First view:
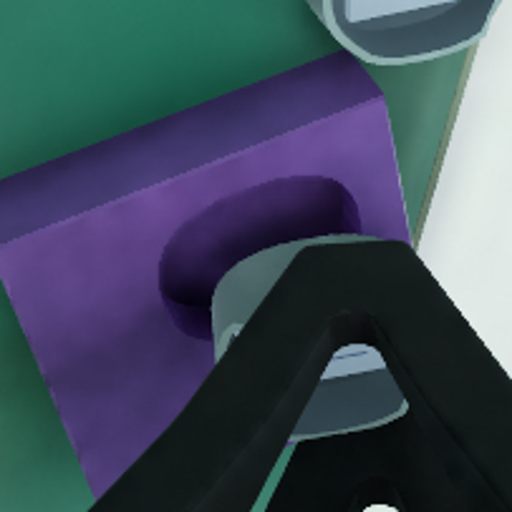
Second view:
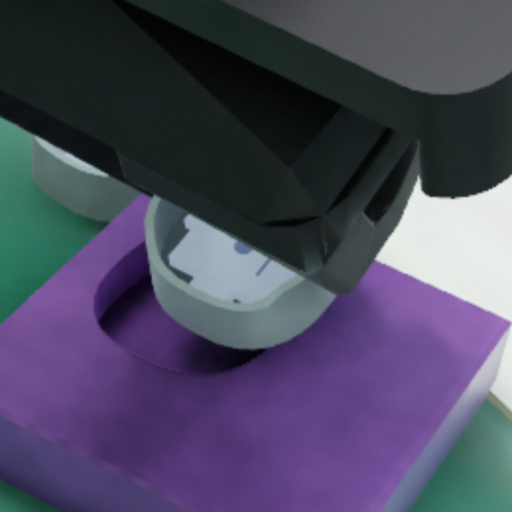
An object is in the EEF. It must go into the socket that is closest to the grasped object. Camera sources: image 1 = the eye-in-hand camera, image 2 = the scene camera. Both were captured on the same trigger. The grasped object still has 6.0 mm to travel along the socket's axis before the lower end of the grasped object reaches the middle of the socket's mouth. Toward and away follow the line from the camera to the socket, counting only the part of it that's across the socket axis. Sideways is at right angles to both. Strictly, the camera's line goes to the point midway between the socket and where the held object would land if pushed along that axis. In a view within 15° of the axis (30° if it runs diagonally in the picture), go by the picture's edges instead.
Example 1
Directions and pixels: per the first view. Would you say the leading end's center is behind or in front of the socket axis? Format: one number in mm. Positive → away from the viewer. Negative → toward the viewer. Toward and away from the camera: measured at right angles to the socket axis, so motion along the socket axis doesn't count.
+6.4
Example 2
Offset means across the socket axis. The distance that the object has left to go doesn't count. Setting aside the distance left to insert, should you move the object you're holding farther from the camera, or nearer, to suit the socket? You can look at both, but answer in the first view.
Nearer
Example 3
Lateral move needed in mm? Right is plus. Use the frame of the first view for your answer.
-3.5 mm
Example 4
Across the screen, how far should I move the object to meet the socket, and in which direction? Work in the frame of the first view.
3.5 mm to the left
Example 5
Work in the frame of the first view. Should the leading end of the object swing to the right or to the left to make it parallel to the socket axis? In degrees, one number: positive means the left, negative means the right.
+14
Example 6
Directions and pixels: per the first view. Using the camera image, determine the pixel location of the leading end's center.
(316, 303)
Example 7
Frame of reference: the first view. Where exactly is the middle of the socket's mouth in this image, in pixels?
(263, 259)
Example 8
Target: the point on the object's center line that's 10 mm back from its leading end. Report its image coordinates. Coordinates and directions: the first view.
(326, 359)
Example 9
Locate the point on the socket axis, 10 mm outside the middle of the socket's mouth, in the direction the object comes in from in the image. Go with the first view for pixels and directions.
(288, 307)
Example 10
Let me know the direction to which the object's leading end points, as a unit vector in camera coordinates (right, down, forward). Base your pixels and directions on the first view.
[-0.12, -0.47, 0.87]
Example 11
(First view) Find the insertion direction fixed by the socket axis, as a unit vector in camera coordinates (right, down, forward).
[-0.35, -0.41, 0.84]
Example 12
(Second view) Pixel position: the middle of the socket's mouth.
(200, 296)
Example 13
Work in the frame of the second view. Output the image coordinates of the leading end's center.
(256, 262)
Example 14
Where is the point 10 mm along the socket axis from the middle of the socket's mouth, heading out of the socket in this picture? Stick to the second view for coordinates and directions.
(205, 242)
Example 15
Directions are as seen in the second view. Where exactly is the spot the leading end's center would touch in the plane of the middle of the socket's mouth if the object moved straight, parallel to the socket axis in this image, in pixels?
(252, 294)
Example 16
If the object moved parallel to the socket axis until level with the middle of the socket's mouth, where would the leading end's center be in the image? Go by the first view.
(301, 276)
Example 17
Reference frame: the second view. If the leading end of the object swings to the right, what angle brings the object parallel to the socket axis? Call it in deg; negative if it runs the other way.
-7
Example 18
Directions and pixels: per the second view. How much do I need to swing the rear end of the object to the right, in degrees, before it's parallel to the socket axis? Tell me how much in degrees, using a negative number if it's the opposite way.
+7
